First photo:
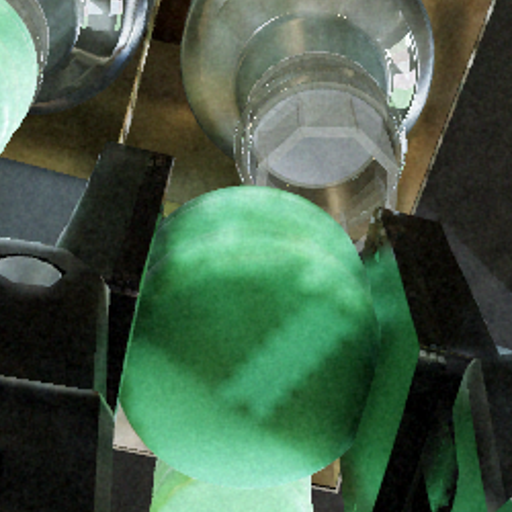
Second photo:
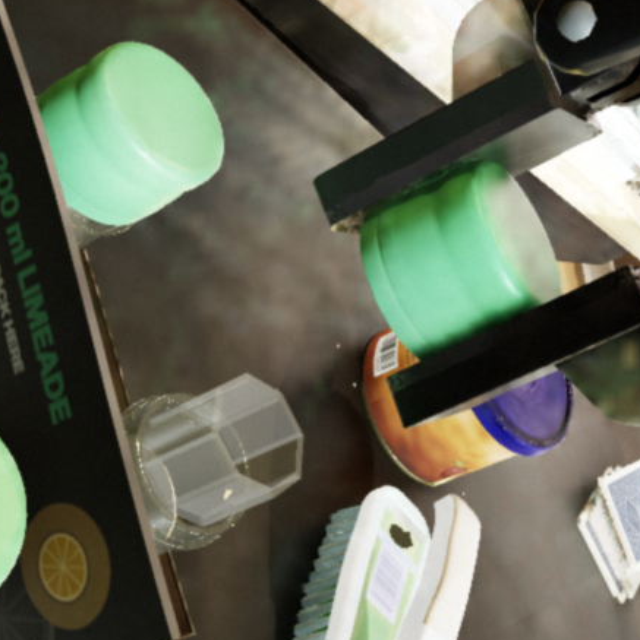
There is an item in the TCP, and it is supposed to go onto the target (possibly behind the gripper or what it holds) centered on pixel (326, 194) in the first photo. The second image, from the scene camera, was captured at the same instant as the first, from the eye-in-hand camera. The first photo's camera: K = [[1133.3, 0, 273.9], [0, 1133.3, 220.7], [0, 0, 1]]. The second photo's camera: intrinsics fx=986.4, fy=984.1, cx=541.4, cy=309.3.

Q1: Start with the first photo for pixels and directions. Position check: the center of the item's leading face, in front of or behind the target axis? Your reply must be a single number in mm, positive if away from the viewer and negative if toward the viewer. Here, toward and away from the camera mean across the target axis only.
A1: -2.7
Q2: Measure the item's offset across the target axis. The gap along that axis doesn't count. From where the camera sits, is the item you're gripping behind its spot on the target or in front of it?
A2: In front
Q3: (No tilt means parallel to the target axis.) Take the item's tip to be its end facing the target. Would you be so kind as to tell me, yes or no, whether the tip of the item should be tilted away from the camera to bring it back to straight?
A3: No
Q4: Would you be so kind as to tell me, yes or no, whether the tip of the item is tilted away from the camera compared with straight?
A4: Yes
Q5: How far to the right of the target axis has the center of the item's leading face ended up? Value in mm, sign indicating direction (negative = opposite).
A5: -10.0
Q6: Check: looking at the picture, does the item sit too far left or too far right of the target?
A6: Too far left
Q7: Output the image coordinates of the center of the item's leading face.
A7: x=249, y=296
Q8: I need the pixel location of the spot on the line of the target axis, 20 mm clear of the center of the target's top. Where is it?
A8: x=335, y=257
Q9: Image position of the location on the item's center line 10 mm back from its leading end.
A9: x=249, y=336
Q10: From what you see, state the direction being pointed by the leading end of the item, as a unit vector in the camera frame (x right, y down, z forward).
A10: [-0.02, -0.33, 0.94]
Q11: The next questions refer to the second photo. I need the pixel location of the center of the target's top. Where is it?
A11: x=260, y=434
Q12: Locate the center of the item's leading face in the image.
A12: x=411, y=288
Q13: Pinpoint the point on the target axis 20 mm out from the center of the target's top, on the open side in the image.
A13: x=360, y=389
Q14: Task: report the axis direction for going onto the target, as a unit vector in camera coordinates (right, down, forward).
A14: [-0.85, 0.38, 0.37]
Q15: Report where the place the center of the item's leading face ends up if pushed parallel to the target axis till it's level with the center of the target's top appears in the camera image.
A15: x=236, y=372
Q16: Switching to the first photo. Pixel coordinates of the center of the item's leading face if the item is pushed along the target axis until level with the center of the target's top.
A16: x=251, y=180
